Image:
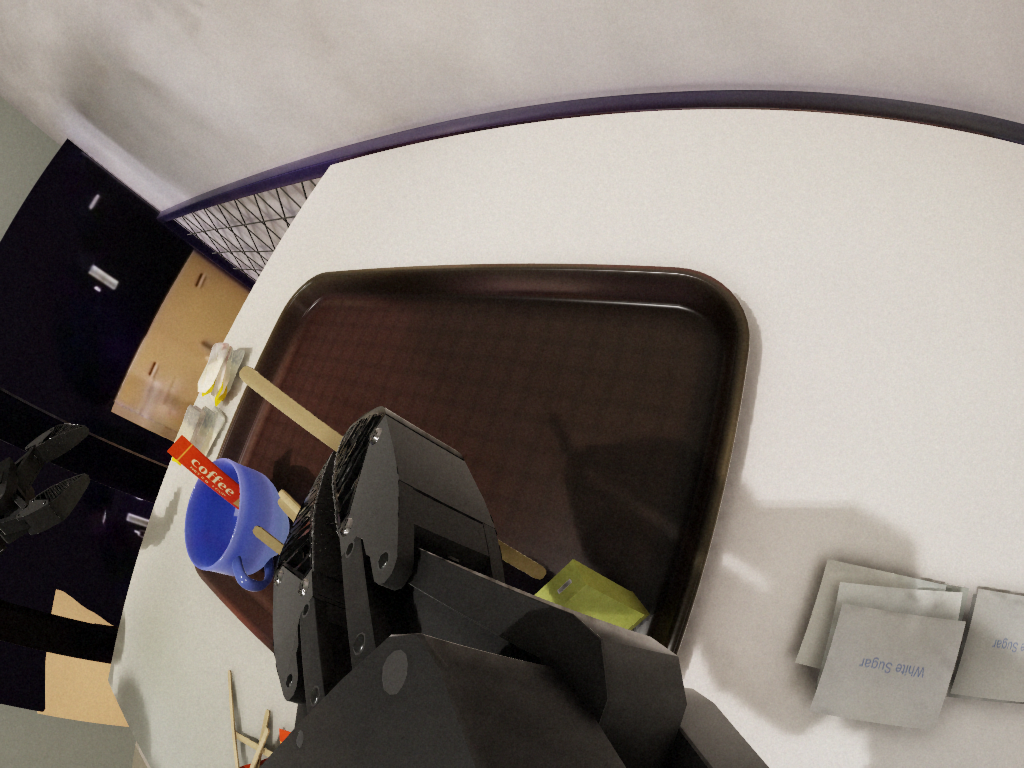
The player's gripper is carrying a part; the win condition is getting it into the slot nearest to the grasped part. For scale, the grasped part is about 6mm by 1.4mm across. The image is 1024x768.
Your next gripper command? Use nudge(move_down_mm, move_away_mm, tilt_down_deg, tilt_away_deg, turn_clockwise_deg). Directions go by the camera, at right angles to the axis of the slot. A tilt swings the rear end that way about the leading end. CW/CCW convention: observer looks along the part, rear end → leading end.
nudge(0.1, 0.0, 1, -10, 20)
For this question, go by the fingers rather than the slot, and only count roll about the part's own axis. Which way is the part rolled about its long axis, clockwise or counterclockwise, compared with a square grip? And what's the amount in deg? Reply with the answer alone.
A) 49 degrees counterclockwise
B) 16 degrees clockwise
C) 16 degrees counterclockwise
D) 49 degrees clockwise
C
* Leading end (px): [544, 575]
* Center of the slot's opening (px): [564, 586]
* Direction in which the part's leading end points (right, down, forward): [0.78, 0.59, 0.21]
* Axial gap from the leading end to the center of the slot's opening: 12.4 mm
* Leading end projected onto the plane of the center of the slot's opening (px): [564, 586]
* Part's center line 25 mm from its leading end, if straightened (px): [498, 550]
